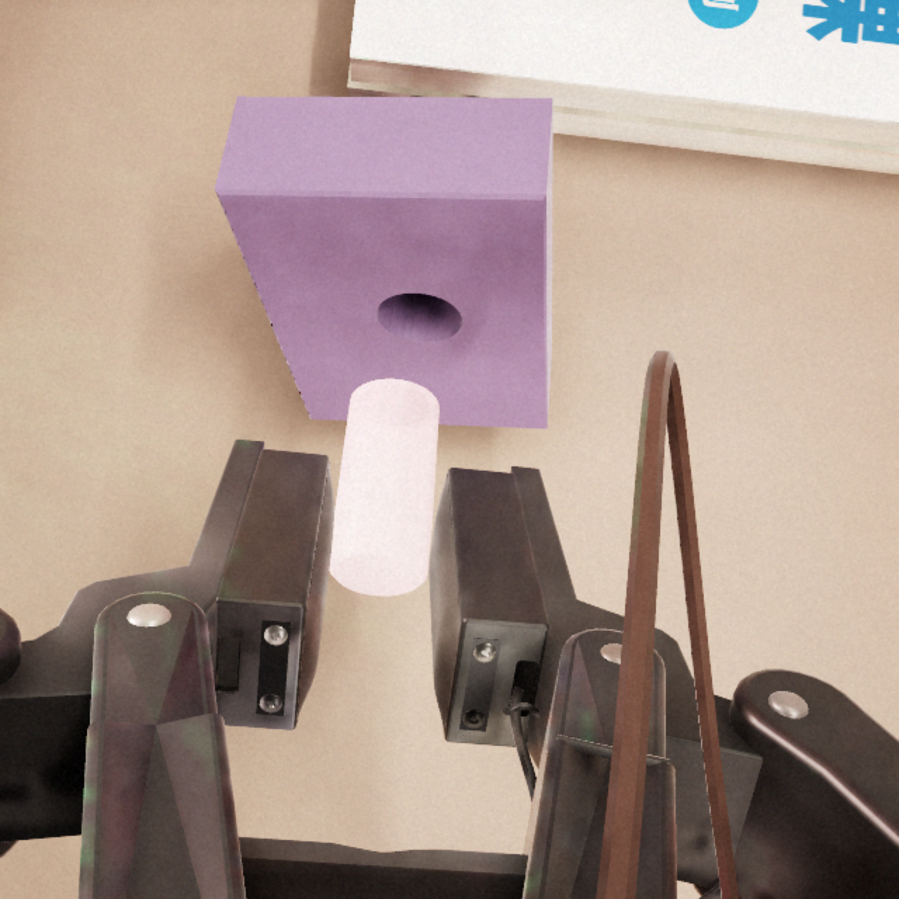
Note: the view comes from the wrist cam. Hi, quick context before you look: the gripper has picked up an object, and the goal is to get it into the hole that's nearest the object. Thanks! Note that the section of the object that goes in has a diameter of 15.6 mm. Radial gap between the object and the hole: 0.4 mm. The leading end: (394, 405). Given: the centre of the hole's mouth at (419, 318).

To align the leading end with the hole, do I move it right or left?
Right
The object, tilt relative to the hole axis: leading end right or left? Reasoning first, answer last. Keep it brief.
Leading end at (394, 405)
30 mm back along its center line: (379, 561)
If it were straight, that would be at (372, 569)
The difference has a component of 5.3 px right
At about 6.33 px/mm, that's 5.3 / 6.33 = 0.8 mm
Its rear end leans asin(0.8 / 30) = 2° that way, so its leading end points left
Answer: Left
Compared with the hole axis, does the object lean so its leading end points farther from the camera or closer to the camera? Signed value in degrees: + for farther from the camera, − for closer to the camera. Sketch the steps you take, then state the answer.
If it were straight, the object would be seen about 61° from end-on
It's seen about 55° from end-on
Its rear end leans 61 - 55 = 6° closer to the camera, so its leading end points farther from the camera
Answer: +6
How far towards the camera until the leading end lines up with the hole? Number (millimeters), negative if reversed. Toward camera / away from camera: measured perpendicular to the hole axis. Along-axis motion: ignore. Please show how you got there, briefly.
Leading end at (394, 405), hole at (419, 318)
Gap along the axis ≈ 24.7 mm
Pushed straight in, it lands at (410, 287)
Its miss has a component of 29.0 px closer to the camera
Scale that way ≈ 3.03 px/mm
Offset = 29.0 / 3.03 = 9.6 mm
Answer: -9.6
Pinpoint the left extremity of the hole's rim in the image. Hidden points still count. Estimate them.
(376, 312)
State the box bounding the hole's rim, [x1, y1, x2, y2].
[376, 293, 462, 341]
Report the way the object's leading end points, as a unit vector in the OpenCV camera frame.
[0.05, -0.84, 0.55]
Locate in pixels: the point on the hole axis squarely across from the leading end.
(405, 432)
